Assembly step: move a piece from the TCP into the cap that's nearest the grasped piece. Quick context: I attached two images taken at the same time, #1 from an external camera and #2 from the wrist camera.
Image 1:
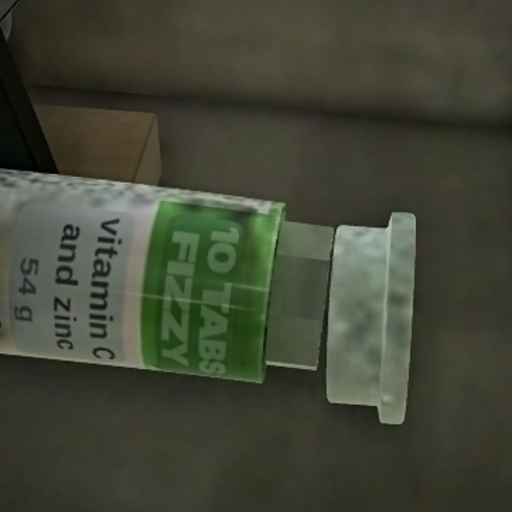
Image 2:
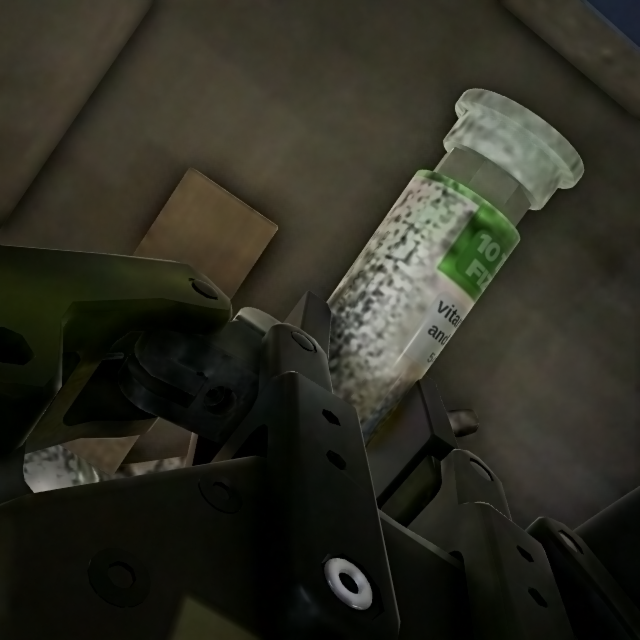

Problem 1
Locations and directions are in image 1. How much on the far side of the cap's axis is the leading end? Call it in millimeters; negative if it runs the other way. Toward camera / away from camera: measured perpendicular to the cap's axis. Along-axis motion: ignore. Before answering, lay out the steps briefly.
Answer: Image 1: leading end at [325, 300], cap at [334, 314]
Image 2: leading end at [487, 178], cap at [491, 175]
Let g be the gap along the axis, d the offset away from image 1's camera, and s the offset downward in image 1
s ≈ -2.2 mm
In image 1 it looks 1.6 mm out along the axis: 1.0 g - 0.05 d = 1.6
In image 2 it looks -0.3 mm across the axis (right is positive): -0.88 d + 0.48 s = -0.3
Solving: g = 1.6 mm, d = -0.9 mm
=> -0.9

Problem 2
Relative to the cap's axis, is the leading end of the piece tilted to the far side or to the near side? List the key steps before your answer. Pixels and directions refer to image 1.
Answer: Leading end at [325, 300]
30 mm back along its center line: [136, 277]
If it were straight, that would be at [137, 290]
The difference has a component of 2.6 px to the near side
At about 1.54 px/mm, that's 2.6 / 1.54 = 1.7 mm
Its back end leans asin(1.7 / 30) = 3° that way, so its leading end points to the far side
=> far side

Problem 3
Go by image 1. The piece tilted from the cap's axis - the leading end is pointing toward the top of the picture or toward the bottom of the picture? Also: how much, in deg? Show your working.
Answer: Leading end at [325, 300]
30 mm back along its center line: [136, 277]
If it were straight, that would be at [137, 290]
The difference has a component of 12.6 px toward the top of the picture
At about 6.28 px/mm, that's 12.6 / 6.28 = 2.0 mm
Its back end leans asin(2.0 / 30) = 4° that way, so its leading end points toward the bottom of the picture
=> down, 4°

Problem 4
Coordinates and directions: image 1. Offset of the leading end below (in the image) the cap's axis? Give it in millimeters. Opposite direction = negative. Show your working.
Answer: Leading end at [325, 300], cap at [334, 314]
Gap along the axis ≈ 1.5 mm
Pushed straight in, it lands at [334, 300]
Its miss has a component of 13.3 px toward the top of the picture
Scale that way ≈ 6.18 px/mm
Offset = 13.3 / 6.18 = 2.2 mm
=> -2.2
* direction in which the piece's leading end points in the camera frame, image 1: [0.99, 0.12, 0.10]
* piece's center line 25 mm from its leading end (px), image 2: [425, 265]
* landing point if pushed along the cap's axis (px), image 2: [491, 173]

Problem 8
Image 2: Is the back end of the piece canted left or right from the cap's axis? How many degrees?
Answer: right, 1°
